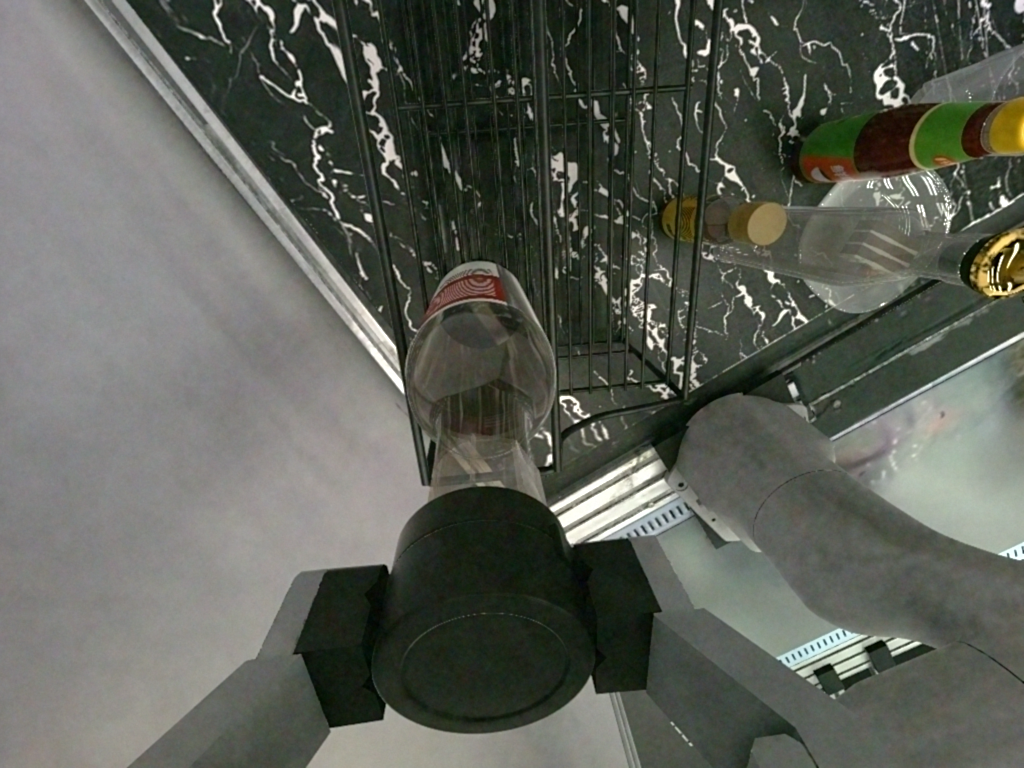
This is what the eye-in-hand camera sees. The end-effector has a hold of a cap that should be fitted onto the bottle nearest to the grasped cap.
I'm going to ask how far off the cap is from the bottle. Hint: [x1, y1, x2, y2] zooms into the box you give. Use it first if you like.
[300, 370, 670, 740]
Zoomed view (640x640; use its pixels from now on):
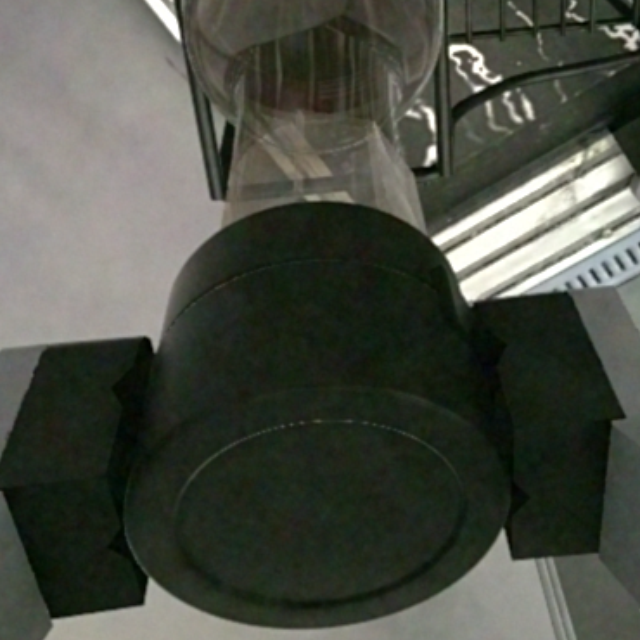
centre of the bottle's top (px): (320, 281)
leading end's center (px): (316, 316)
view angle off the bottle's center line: 41 degrees
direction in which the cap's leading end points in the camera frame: [-0.08, -0.42, 0.90]
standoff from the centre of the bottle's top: 10.8 mm
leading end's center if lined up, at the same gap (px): (321, 346)
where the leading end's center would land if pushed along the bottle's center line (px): (315, 253)
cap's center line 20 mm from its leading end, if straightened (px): (318, 481)

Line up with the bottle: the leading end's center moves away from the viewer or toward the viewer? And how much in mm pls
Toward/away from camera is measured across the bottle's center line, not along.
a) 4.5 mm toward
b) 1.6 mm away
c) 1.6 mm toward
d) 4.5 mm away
d

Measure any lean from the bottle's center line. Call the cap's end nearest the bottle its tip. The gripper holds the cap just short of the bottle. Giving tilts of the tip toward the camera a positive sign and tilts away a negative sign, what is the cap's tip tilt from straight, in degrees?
+2°

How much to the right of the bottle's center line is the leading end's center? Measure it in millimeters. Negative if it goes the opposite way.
-0.5
